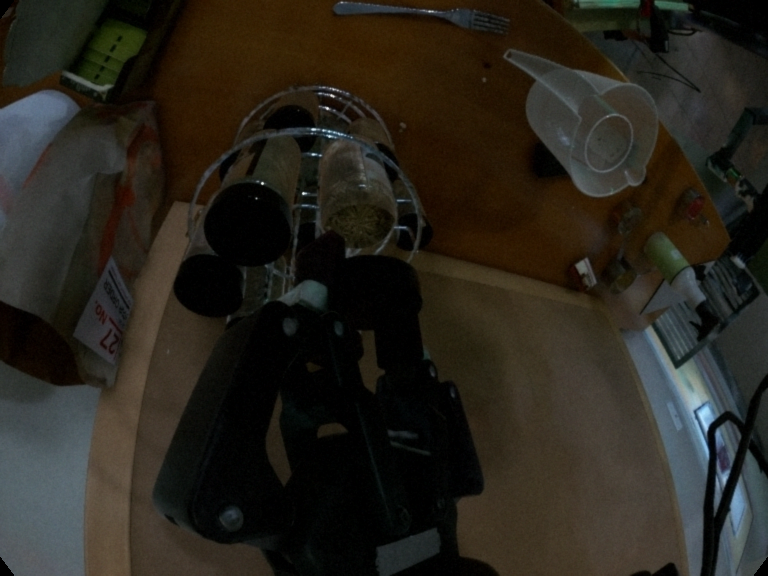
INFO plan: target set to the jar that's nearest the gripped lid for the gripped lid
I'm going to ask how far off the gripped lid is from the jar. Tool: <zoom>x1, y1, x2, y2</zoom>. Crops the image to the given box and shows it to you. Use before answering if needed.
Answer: <zoom>290, 150, 490, 350</zoom>
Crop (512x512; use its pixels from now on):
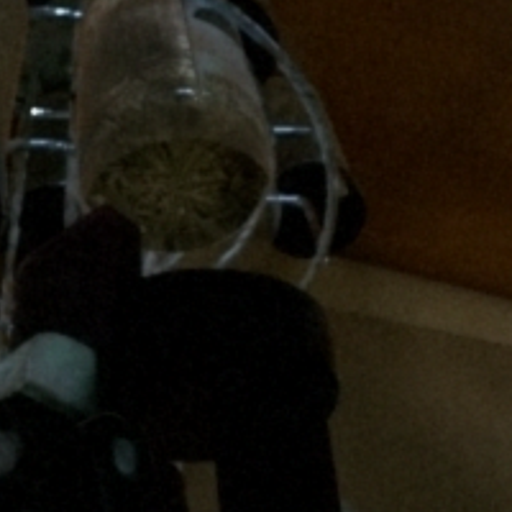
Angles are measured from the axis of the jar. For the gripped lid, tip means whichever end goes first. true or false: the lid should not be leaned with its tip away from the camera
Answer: false
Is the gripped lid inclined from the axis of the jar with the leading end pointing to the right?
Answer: yes
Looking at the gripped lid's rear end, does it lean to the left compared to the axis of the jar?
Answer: yes
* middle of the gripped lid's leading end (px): (199, 345)
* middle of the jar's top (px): (176, 186)
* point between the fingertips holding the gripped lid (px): (176, 309)
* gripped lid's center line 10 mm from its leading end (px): (202, 398)
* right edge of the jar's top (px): (265, 174)
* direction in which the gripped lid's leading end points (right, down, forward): [-0.07, -0.87, 0.49]
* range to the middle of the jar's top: 17.2 cm
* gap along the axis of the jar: 44.8 mm
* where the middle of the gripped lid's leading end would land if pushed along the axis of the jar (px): (177, 186)
